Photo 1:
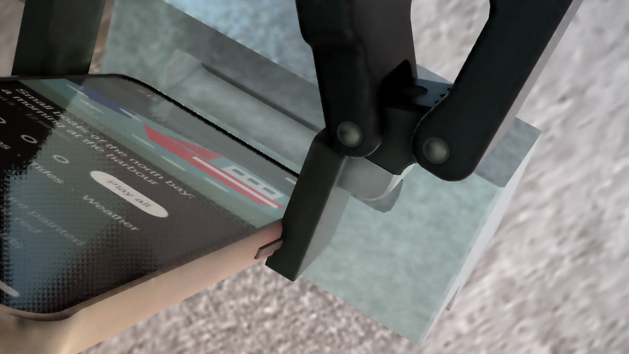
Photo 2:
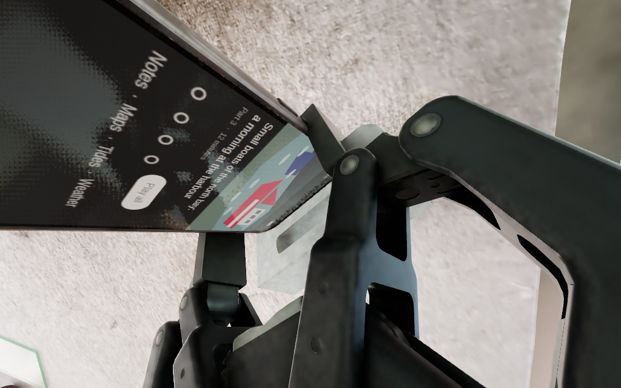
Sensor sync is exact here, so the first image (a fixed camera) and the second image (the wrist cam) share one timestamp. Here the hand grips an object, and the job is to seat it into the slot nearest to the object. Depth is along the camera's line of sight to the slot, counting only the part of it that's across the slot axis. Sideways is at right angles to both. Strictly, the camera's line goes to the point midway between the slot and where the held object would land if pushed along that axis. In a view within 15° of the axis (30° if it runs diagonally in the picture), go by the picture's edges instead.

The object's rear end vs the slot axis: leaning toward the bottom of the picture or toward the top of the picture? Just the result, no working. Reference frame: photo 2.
down

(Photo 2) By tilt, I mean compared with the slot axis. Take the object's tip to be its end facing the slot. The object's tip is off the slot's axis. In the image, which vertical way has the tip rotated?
Up

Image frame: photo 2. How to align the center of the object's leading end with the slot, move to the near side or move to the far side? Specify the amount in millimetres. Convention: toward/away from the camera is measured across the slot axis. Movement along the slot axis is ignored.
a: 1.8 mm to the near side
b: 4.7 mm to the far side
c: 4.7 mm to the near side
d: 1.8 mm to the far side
d

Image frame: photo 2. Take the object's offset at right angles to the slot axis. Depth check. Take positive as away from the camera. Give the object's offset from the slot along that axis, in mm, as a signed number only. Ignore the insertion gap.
-1.8

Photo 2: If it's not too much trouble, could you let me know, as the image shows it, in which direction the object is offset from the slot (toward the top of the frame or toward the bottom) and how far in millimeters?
Toward the top of the frame, 7.8 mm

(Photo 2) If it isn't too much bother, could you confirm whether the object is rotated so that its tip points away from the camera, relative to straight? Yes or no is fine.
Yes

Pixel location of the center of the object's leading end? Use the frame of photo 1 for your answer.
(225,148)

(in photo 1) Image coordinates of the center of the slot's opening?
(279,130)

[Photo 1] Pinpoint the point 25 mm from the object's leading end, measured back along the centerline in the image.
(186,156)

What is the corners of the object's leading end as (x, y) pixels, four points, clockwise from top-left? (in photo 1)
(143,79), (327,189), (310,220), (129,110)

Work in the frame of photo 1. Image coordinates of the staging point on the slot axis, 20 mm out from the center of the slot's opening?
(245,160)

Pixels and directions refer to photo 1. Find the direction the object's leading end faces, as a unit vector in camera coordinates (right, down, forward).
[0.31, -0.11, 0.94]

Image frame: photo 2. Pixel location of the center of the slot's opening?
(314,216)

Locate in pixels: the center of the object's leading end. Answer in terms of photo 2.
(304,196)

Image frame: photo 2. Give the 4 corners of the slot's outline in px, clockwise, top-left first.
(275,238), (355,172), (365,187), (277,255)

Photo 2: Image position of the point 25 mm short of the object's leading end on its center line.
(278,189)

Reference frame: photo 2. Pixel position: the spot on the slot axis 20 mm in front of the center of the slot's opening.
(293,204)

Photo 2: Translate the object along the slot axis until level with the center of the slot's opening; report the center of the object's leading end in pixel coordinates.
(321,207)

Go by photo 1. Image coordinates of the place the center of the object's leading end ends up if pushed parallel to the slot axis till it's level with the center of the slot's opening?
(255,124)
